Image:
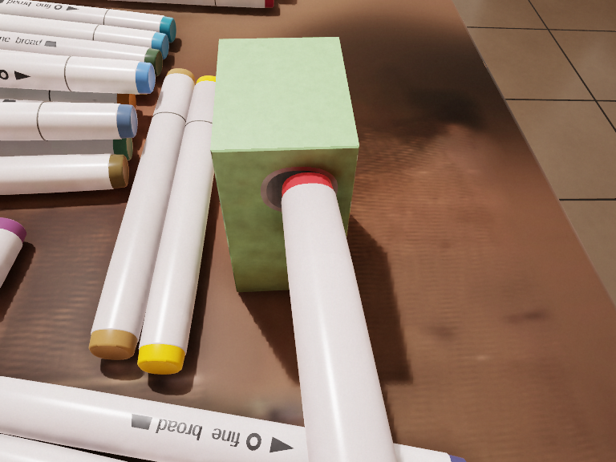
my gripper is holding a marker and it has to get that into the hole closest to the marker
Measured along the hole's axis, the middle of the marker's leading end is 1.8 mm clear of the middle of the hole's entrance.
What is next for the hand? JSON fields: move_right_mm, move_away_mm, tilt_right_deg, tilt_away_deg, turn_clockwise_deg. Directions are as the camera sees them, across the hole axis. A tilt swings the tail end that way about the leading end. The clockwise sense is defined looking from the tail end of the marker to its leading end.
{"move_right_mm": -2.2, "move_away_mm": 3.4, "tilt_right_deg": -3, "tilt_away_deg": 4, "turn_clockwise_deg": 0}
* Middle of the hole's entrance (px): (299, 191)
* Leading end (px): (306, 187)
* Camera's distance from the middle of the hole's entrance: 14.5 cm
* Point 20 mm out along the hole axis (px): (303, 246)
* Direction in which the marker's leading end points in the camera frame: [-0.12, -0.74, 0.66]
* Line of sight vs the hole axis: 48 degrees
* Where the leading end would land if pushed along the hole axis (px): (306, 182)
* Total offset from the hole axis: 4.0 mm
